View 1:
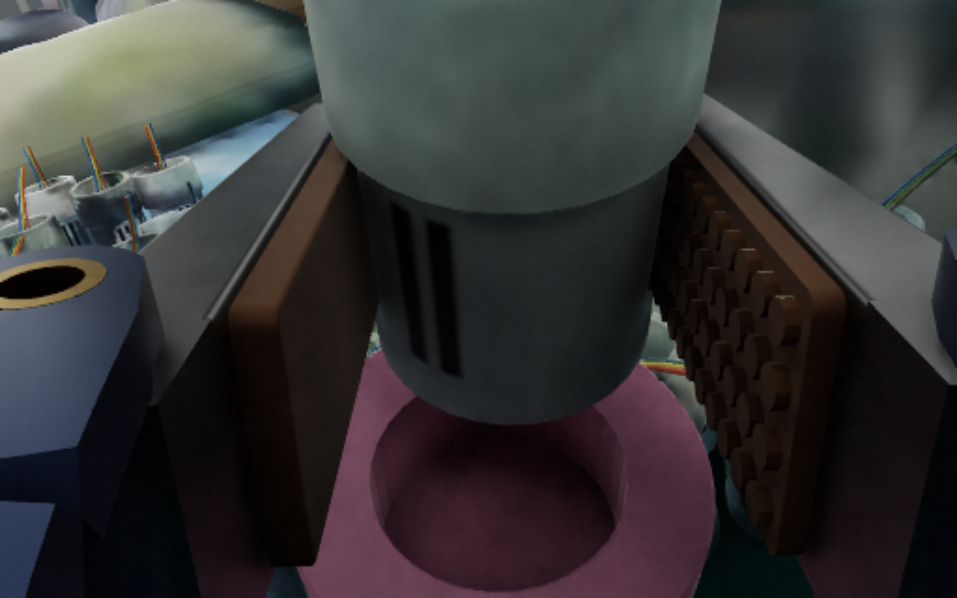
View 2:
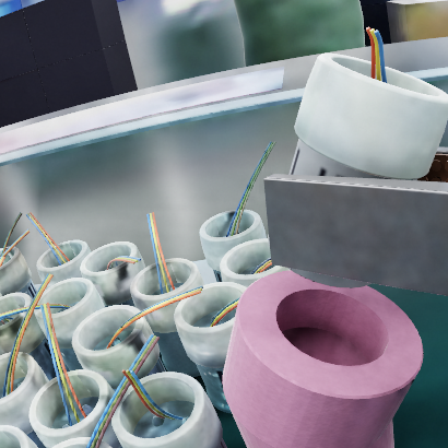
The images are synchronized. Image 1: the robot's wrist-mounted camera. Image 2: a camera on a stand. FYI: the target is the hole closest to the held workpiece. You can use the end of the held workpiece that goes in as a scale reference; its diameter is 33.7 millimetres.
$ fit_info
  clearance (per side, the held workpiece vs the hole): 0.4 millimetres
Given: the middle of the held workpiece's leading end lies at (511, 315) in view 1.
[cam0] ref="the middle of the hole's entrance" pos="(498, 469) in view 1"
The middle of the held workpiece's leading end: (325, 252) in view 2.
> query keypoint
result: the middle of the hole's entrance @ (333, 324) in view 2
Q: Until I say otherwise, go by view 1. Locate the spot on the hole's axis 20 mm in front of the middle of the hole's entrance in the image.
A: (495, 374)

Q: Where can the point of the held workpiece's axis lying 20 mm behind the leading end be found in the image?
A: (511, 193)

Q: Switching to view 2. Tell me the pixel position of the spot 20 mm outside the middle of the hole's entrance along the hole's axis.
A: (353, 269)

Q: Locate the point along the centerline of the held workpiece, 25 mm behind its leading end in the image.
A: (353, 173)

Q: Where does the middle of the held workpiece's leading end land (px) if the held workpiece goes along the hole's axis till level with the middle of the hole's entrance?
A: (308, 306)

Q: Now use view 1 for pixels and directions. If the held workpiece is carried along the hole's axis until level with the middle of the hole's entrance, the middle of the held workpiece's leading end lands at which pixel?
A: (512, 410)

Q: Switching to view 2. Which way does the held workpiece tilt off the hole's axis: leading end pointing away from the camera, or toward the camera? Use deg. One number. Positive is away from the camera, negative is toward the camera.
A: +1

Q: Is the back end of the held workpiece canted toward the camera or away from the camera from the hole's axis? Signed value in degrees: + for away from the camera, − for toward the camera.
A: -1

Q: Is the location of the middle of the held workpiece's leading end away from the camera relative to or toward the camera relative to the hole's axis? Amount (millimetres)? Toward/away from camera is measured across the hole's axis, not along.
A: away, 5 mm

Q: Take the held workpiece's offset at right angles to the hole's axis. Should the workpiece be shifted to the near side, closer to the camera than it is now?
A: Yes

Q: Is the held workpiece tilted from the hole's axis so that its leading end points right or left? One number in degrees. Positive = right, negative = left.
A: -2
